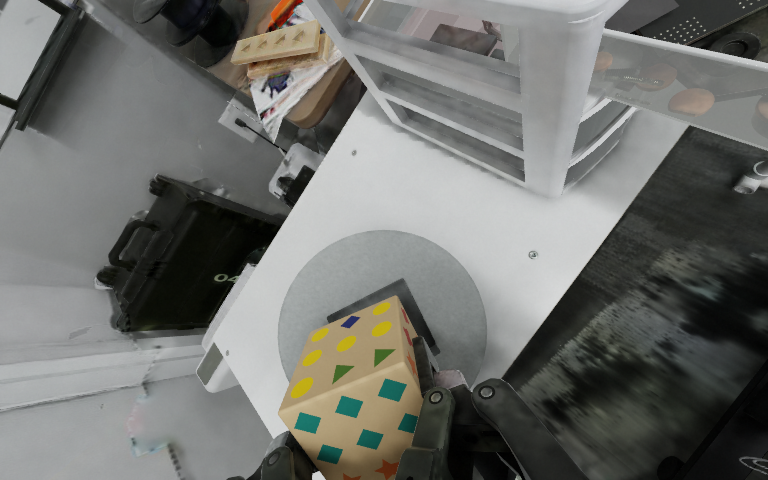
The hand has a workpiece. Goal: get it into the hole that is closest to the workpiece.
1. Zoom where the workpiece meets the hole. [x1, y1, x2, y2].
[270, 250, 500, 480]
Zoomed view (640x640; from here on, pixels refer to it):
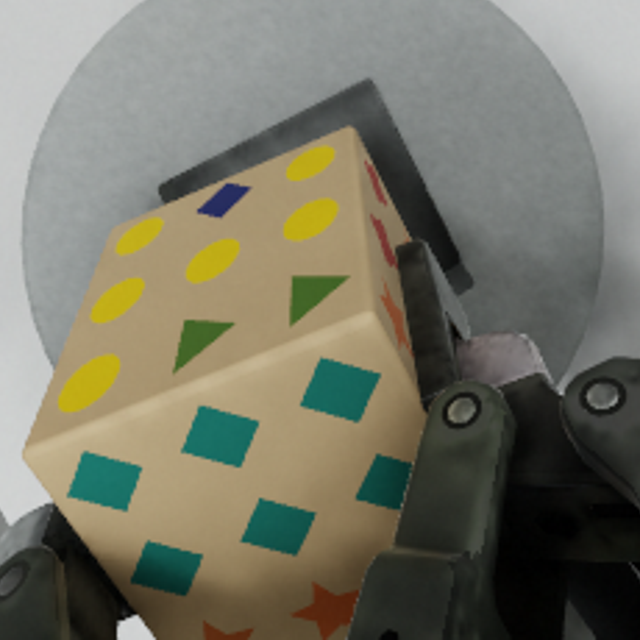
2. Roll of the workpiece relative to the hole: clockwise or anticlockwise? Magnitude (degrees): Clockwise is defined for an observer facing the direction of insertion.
clockwise, 1 degree
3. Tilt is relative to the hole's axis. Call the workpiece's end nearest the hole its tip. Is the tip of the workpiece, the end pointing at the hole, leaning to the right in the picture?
Yes
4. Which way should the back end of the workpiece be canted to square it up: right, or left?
It should be canted right.
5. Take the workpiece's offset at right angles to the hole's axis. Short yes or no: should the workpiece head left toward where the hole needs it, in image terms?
No
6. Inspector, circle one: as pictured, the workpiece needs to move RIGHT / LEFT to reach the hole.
Right
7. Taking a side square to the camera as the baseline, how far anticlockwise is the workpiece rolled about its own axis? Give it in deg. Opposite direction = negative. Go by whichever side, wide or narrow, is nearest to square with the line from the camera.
28
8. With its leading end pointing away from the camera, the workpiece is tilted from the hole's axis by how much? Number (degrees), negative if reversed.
-15
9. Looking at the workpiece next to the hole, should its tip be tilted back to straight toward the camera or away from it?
Its tip should be tilted back away from the camera.
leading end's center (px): (288, 279)
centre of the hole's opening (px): (317, 236)
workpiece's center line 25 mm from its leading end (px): (284, 364)
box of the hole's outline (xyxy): [155, 76, 476, 396]
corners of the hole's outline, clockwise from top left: (155, 186), (370, 76), (476, 285), (265, 396)
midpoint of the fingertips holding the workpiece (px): (283, 323)
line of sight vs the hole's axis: 20 degrees
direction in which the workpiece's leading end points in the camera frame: [-0.01, -0.28, 0.96]
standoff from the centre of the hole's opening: 25.8 mm
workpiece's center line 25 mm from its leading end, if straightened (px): (289, 333)
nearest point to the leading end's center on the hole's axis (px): (322, 278)
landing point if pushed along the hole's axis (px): (287, 237)
